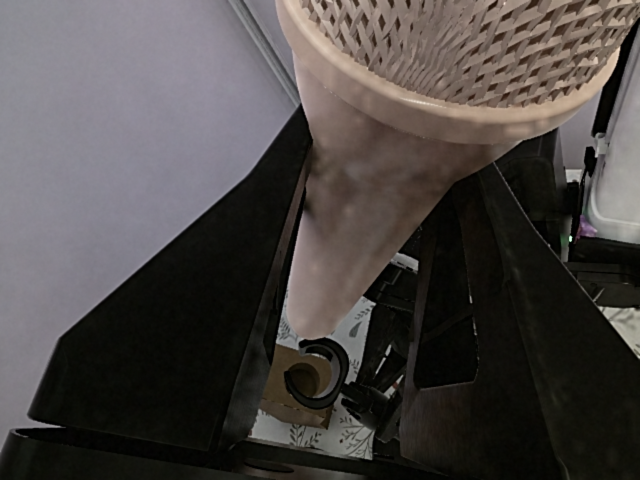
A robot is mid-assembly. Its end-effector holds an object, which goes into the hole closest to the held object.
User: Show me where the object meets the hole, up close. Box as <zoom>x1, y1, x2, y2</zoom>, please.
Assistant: <zoom>90, 160, 410, 480</zoom>
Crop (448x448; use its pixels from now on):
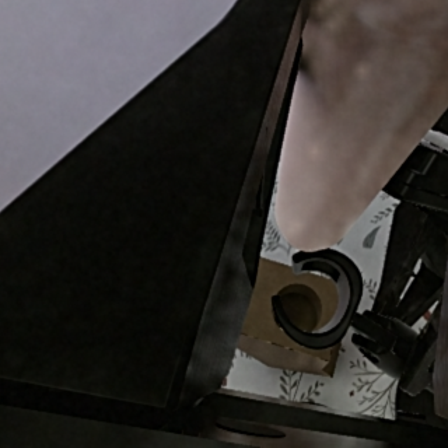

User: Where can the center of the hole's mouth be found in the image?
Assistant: (297, 308)

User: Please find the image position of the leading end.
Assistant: (308, 223)

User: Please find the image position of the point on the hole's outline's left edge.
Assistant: (272, 307)

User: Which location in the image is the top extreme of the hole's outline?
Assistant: (297, 283)

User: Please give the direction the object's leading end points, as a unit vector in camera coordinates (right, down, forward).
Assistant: [-0.12, 0.41, 0.90]

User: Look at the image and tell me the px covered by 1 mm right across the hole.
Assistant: 1.4

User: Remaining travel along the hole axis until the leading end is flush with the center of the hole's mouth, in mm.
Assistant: Can't tell exactly from nearly end-on: probably 179 to 223 mm. A side view would settle it.

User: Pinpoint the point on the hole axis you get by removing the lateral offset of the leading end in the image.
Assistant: (347, 205)

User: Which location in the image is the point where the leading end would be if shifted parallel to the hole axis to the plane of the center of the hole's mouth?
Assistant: (273, 321)

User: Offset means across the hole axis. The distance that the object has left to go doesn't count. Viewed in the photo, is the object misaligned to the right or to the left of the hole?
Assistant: Left

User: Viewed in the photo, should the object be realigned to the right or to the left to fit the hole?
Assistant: Right

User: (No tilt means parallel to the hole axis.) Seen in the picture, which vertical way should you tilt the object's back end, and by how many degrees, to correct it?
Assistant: Up, 8°

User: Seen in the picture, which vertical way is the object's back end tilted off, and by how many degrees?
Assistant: Down, 8°

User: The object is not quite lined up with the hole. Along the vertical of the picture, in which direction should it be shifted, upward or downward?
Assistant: Upward

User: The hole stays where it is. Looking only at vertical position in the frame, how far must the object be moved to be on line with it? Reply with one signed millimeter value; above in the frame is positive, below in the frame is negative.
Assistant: +9.3 mm
